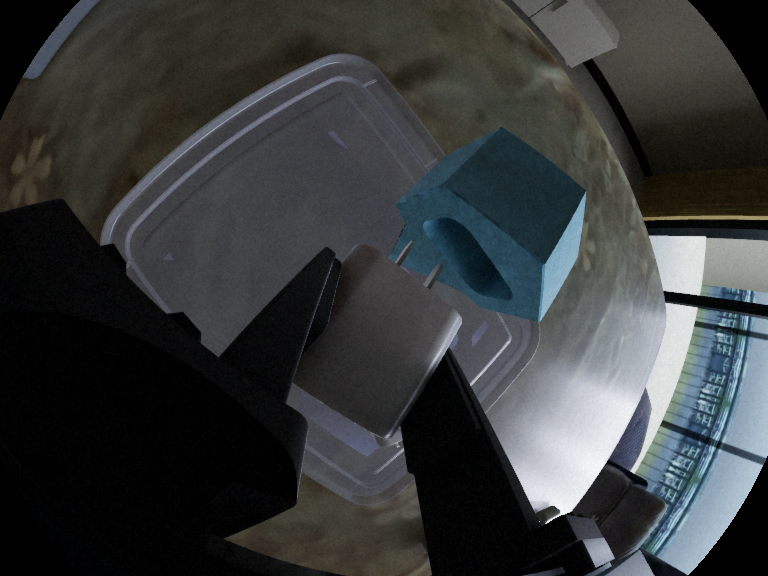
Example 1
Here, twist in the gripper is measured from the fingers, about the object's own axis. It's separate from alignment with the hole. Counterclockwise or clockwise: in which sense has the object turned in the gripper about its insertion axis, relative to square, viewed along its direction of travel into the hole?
Counterclockwise

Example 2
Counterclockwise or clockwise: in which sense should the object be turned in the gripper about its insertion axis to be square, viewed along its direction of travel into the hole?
Clockwise

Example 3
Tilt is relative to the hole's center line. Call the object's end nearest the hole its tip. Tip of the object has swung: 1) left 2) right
1

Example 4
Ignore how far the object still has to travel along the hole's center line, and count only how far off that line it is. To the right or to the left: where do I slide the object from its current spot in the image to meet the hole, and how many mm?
To the right, 13.5 mm

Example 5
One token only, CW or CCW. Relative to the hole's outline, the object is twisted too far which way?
CCW

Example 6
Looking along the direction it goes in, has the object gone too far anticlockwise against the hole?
Yes

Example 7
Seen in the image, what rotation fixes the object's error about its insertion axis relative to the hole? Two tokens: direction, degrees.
clockwise 13

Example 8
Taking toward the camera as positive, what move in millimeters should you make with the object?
-10.5 mm

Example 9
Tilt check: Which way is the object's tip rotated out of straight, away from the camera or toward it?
The tip is rotated 7° away from the camera.

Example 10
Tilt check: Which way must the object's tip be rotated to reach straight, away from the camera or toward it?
The tip must be rotated 7° toward the camera.

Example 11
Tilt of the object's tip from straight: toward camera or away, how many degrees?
Away, 7°
